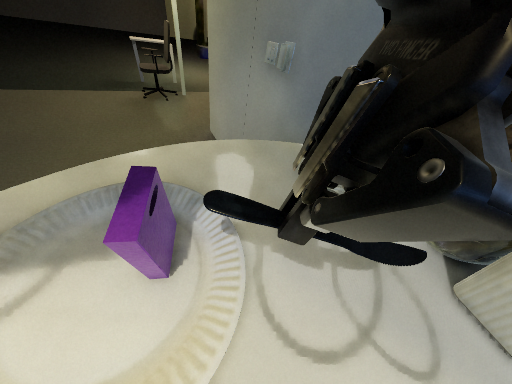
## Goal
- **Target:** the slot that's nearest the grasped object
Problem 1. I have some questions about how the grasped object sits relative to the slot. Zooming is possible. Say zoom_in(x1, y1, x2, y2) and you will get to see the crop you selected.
zoom_in(100, 110, 310, 320)
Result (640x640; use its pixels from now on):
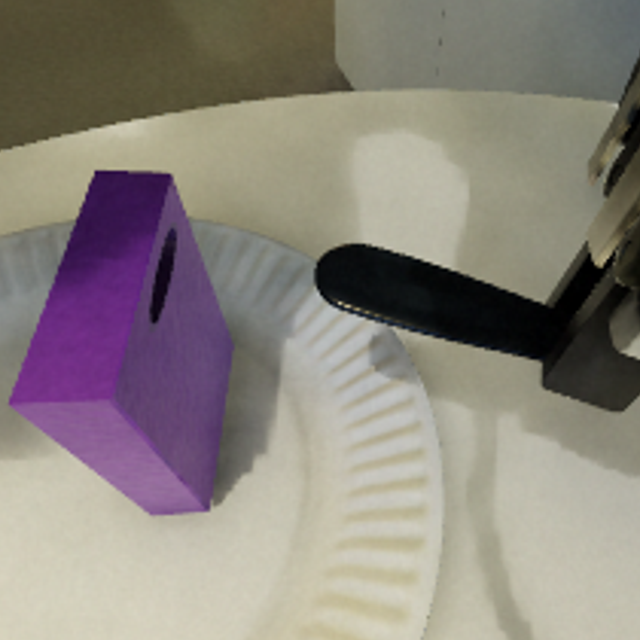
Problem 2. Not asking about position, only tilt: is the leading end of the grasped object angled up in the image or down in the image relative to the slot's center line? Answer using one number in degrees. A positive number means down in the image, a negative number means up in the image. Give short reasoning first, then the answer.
Leading end at x=316, y=265
50 mm back along its center line: x=516, y=323
If it were straight, that would be at x=519, y=266
The difference has a component of 56.2 px down in the image
At about 4.01 px/mm, that's 56.2 / 4.01 = 14.0 mm
Its back end leans asin(14.0 / 50) = 16° that way, so its leading end points up in the image
So: -16
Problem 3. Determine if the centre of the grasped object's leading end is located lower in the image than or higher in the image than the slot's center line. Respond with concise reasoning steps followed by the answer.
Leading end at x=316, y=265, slot at x=164, y=273
Gap along the axis ≈ 32.9 mm
Pushed straight in, it lands at x=165, y=265
Its miss has a component of 8.5 px up in the image
Scale that way ≈ 4.45 px/mm
Offset = 8.5 / 4.45 = 1.9 mm
So: Higher
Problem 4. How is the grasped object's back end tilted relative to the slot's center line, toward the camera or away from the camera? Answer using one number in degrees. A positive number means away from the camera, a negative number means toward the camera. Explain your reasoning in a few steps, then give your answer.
If it were straight, the grasped object would be seen about 86° from end-on
It's seen about 80° from end-on
Its back end leans 86 - 80 = 6° toward the camera, so its leading end points away from the camera
So: -6
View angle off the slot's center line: 73°
